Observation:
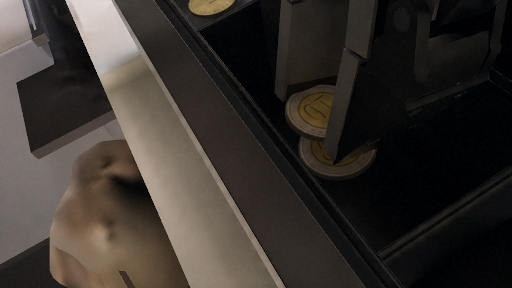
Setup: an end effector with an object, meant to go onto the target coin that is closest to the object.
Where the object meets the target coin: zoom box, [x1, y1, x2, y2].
[220, 50, 410, 240]
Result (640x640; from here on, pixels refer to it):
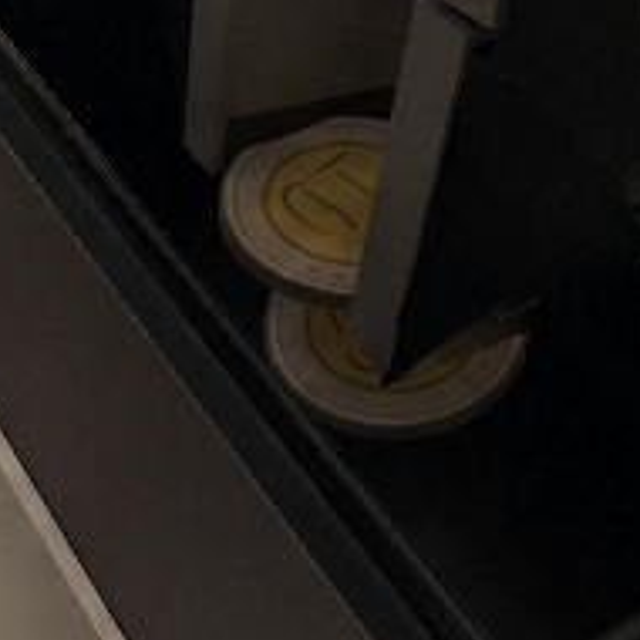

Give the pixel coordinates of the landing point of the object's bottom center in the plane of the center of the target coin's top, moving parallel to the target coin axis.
(357, 272)

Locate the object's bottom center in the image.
(351, 214)

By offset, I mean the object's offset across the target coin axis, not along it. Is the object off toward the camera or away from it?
away

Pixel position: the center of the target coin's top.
(393, 317)

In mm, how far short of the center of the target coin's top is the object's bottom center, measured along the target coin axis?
9.5 mm

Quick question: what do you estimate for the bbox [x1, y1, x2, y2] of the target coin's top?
[263, 217, 528, 429]

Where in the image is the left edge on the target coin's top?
(262, 327)

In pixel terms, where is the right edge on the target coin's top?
(529, 307)

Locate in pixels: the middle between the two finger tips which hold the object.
(388, 204)

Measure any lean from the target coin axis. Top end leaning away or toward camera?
away

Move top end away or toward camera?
toward

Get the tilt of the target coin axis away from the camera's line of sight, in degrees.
36°
